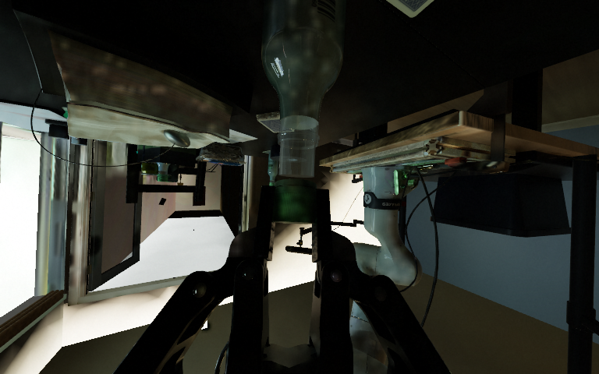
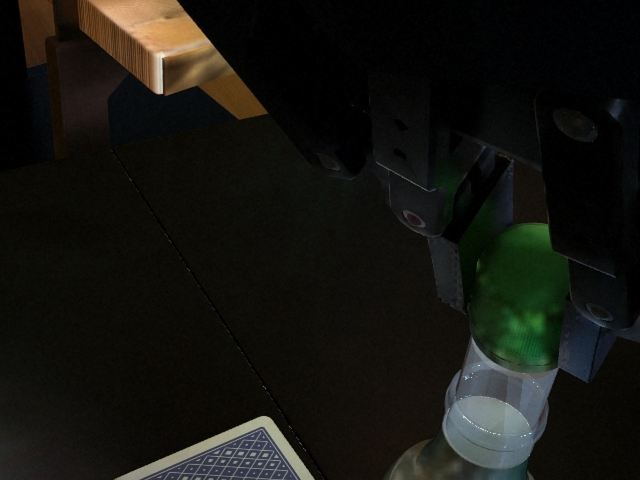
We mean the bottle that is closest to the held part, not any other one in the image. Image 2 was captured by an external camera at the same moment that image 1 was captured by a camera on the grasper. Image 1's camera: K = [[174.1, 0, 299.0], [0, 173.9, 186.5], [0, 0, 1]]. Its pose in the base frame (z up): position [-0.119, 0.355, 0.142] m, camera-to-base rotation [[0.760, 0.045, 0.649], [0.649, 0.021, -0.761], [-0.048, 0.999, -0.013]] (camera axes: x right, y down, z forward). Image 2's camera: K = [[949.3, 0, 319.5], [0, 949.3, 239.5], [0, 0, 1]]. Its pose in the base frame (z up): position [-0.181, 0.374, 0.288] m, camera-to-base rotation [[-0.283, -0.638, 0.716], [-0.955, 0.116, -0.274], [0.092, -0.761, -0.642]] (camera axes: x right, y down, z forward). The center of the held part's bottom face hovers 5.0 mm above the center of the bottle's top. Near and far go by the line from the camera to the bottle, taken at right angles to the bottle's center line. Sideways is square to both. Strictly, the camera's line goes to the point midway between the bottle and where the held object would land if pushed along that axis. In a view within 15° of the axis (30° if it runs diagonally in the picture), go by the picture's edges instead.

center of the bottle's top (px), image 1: (296, 176)
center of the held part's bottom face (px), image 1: (295, 184)
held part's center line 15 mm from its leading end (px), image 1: (294, 209)
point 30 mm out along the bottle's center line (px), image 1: (294, 226)
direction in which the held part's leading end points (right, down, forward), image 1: [0.04, -0.97, 0.25]
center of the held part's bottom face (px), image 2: (524, 325)
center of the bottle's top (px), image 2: (516, 344)
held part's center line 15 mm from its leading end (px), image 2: (533, 287)
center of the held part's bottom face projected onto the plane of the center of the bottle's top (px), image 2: (519, 341)
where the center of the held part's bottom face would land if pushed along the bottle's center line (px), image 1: (296, 176)

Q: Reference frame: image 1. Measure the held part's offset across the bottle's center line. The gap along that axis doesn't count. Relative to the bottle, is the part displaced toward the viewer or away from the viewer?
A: Away from the viewer

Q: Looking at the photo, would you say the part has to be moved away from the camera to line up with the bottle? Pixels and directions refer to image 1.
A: No

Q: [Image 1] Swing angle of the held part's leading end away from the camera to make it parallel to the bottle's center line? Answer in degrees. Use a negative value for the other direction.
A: -14

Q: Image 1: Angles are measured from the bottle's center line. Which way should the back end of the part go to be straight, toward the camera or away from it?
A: Away from the camera, by 14°.
